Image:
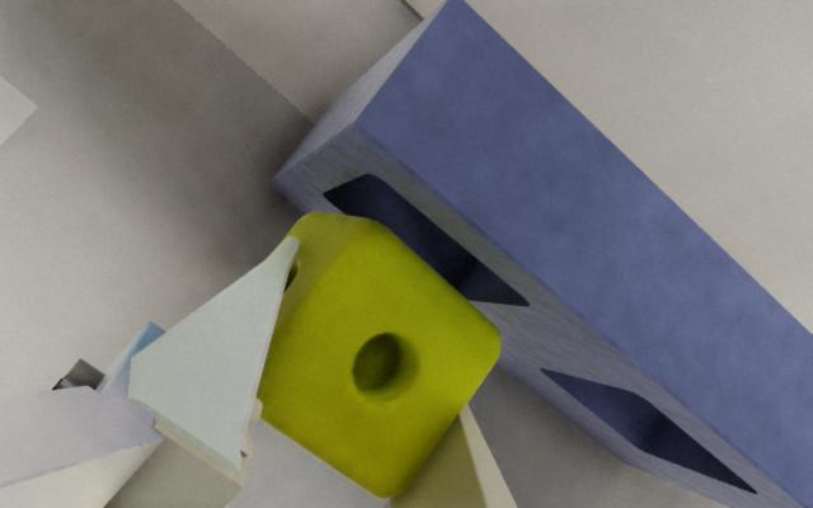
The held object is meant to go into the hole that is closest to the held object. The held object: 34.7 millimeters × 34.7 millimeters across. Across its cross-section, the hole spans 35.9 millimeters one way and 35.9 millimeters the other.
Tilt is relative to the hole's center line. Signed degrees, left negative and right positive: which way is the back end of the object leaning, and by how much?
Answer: -2°
